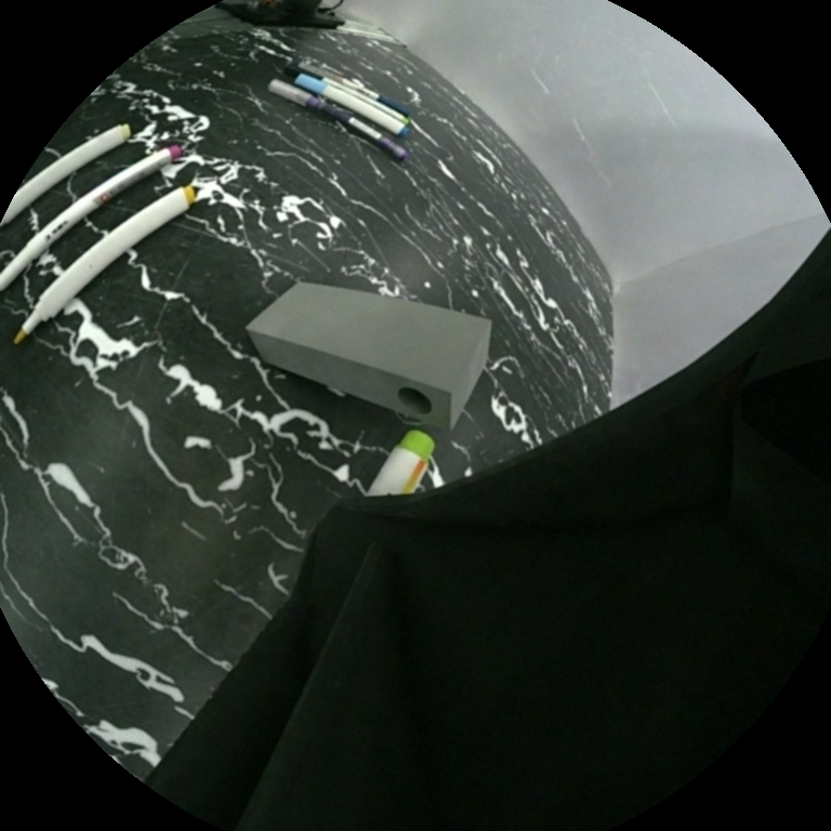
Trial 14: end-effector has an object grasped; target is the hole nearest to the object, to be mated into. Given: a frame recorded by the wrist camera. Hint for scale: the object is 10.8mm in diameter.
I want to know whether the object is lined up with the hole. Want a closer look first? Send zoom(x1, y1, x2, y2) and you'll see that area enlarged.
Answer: zoom(370, 350, 550, 530)
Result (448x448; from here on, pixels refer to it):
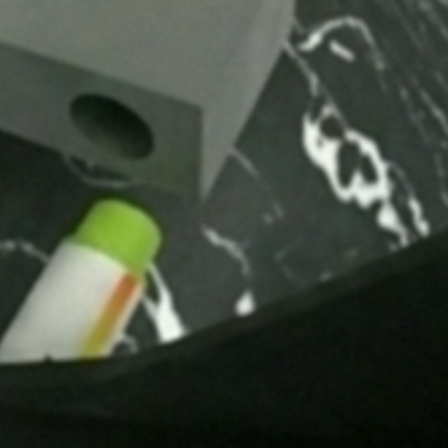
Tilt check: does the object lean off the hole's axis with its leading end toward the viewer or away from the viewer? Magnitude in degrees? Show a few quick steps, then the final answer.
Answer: Leading end at [127, 222]
10 mm back along its center line: [88, 291]
If it were straight, that would be at [88, 290]
The difference has a component of 0.2 px toward the viewer
At about 3.16 px/mm, that's 0.2 / 3.16 = 0.1 mm
Its tail end leans asin(0.1 / 10) = 1° that way, so its leading end points away from the viewer
Final answer: 1° away
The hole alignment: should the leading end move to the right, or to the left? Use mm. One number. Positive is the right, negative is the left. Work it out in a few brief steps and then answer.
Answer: Leading end at [127, 222], hole at [111, 127]
Gap along the axis ≈ 9.5 mm
Pushed straight in, it lands at [161, 163]
Its miss has a component of 61.6 px to the right
Scale that way ≈ 8.09 px/mm
Offset = 61.6 / 8.09 = 7.6 mm
Final answer: -7.6
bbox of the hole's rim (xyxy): [70, 93, 154, 159]
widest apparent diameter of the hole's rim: 95 px
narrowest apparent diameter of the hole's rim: 50 px
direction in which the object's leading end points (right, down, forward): [0.45, -0.74, 0.50]
